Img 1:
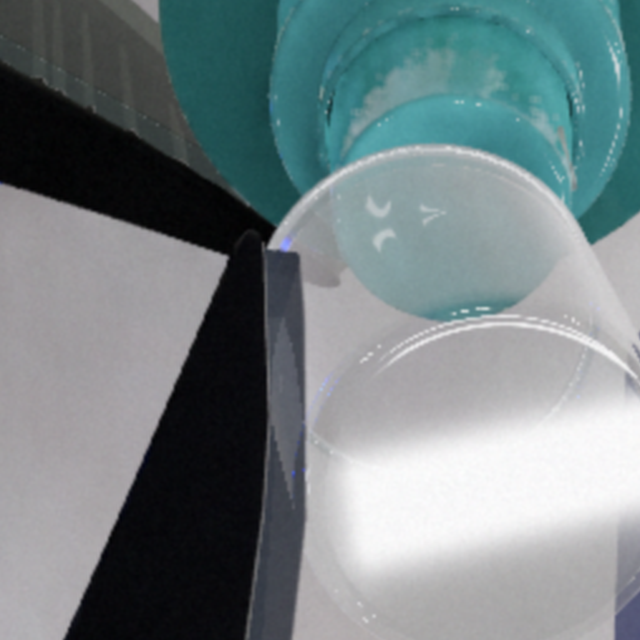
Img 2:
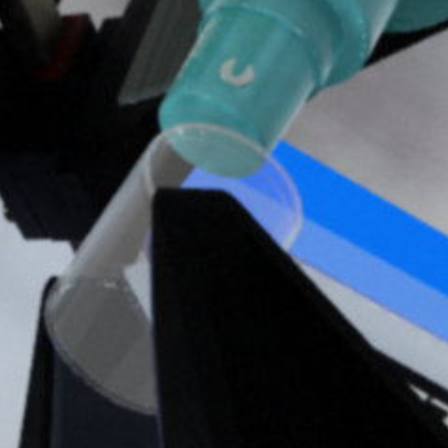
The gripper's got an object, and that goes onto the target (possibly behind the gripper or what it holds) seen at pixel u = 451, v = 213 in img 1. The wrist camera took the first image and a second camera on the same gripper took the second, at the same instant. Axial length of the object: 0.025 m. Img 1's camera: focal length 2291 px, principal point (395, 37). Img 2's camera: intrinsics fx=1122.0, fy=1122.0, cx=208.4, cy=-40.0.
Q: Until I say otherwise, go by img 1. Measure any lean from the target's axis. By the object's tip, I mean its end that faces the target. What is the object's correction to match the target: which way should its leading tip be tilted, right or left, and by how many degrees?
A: Right, 8 degrees

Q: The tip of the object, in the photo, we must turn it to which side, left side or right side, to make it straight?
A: right

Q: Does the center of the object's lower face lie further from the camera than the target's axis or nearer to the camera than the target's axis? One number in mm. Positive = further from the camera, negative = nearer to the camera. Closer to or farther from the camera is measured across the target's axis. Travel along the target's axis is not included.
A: 4.6

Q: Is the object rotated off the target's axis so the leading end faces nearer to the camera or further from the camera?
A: further
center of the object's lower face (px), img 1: (426, 313)
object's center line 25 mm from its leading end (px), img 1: (493, 486)
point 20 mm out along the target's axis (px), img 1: (449, 347)
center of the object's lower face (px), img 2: (222, 191)
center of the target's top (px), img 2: (209, 138)
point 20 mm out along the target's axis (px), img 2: (132, 269)
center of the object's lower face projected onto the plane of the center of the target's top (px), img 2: (237, 165)
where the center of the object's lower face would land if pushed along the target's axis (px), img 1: (427, 285)

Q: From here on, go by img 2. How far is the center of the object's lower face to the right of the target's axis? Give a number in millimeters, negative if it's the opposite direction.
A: 4.4

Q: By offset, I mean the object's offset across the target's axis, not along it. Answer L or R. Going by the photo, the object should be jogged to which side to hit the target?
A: L

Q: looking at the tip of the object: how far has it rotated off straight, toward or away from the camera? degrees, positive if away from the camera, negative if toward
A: +8°

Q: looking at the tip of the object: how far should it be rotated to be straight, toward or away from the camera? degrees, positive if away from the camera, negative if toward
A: -8°
